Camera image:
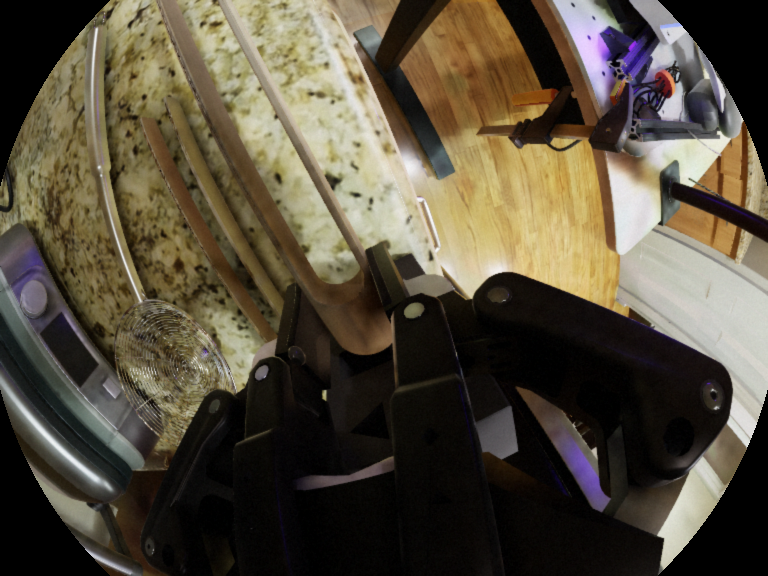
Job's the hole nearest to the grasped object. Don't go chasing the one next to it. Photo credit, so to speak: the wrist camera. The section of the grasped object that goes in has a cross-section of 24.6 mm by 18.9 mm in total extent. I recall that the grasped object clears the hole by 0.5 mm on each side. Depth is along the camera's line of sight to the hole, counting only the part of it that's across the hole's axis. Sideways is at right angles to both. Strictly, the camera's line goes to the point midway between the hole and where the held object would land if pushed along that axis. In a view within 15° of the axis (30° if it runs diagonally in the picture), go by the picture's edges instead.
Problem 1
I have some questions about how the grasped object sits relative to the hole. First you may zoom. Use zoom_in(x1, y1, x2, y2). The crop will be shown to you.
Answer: zoom_in(250, 170, 510, 430)
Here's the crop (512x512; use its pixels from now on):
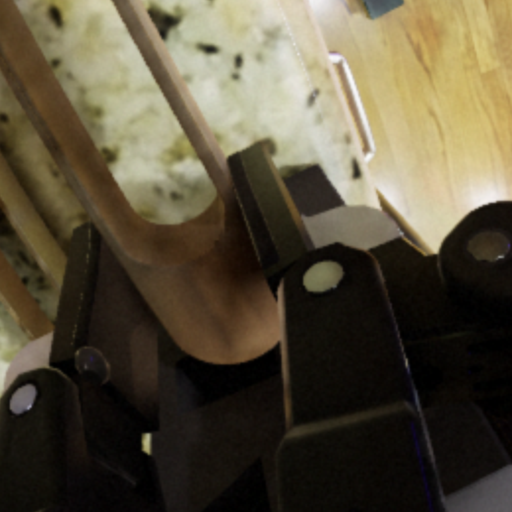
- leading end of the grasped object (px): [250, 332]
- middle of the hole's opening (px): [223, 366]
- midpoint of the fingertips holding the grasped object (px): [186, 222]
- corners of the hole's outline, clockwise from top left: [175, 360], [266, 319], [280, 372], [177, 417]
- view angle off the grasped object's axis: 55°
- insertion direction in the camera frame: [0.42, 0.77, 0.47]
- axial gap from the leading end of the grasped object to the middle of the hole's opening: 7.7 mm
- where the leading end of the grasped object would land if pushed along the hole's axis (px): [265, 355]

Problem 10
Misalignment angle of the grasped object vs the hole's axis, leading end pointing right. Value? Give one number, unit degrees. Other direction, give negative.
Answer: -1

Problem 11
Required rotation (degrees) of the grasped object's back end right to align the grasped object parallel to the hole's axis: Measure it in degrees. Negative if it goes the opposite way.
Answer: -1

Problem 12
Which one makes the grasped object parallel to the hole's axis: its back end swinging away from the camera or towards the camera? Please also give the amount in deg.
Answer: towards, 1°

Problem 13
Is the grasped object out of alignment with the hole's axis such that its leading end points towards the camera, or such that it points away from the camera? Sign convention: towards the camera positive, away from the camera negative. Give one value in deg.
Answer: +1

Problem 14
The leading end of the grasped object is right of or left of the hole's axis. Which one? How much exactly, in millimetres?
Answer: right, 9.5 mm

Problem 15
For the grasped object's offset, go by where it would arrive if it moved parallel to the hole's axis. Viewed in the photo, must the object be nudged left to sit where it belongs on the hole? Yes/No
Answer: Yes

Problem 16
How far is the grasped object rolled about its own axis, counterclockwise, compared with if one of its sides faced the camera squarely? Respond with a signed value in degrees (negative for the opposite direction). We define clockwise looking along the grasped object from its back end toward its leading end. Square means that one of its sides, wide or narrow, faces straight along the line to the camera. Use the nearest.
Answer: -13

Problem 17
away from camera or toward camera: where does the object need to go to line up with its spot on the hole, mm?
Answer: away from camera, 5.3 mm

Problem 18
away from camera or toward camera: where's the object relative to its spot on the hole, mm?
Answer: toward camera, 5.3 mm
